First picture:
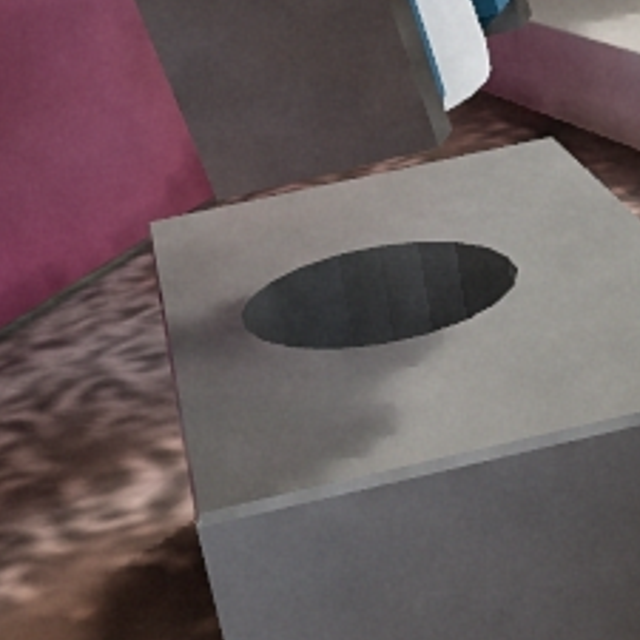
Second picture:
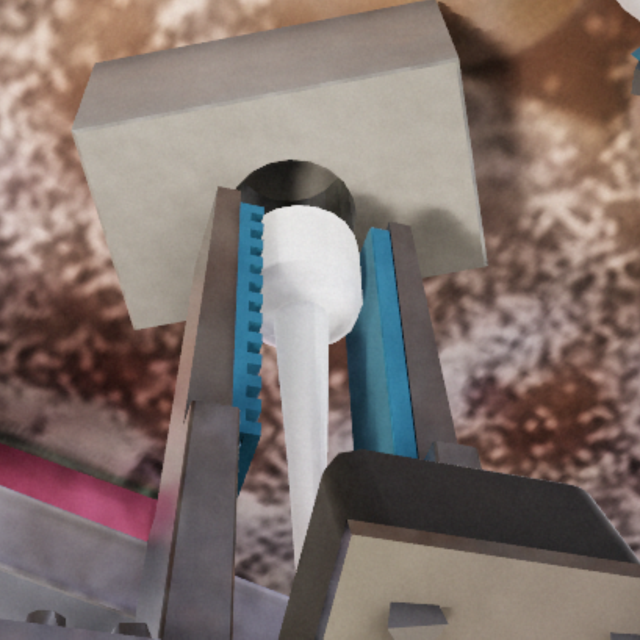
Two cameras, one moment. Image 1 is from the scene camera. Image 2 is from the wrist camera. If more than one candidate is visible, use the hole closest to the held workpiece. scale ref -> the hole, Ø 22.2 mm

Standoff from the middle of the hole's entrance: 14.9 mm
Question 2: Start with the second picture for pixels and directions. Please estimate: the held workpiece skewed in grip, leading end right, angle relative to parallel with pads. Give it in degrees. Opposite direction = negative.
-1
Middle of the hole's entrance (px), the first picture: x=379, y=291
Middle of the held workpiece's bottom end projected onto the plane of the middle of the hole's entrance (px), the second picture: x=296, y=207
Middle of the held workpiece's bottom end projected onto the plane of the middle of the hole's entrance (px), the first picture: x=403, y=291
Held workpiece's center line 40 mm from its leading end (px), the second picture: x=306, y=445
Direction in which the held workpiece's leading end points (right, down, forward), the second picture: [-0.05, -0.61, 0.79]
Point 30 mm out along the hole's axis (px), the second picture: x=295, y=313
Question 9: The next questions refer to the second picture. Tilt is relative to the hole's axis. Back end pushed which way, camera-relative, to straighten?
Toward the camera.
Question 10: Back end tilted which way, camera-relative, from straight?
Away from the camera.
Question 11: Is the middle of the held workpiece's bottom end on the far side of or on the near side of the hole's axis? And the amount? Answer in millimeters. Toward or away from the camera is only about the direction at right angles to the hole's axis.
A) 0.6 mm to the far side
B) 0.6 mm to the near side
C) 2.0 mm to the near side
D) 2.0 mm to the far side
C
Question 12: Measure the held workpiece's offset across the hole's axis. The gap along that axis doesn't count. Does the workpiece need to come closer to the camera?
No.
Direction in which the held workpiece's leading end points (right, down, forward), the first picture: [0.33, 0.86, 0.40]
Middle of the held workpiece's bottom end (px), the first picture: x=371, y=110
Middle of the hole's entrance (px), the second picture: x=292, y=217
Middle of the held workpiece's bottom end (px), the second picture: x=298, y=251
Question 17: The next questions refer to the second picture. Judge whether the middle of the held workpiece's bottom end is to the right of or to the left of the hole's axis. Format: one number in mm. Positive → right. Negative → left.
+0.8
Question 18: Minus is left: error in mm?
0.8 mm
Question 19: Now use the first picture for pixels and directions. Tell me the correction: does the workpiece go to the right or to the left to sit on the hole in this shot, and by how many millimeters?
To the left, 1.9 millimeters
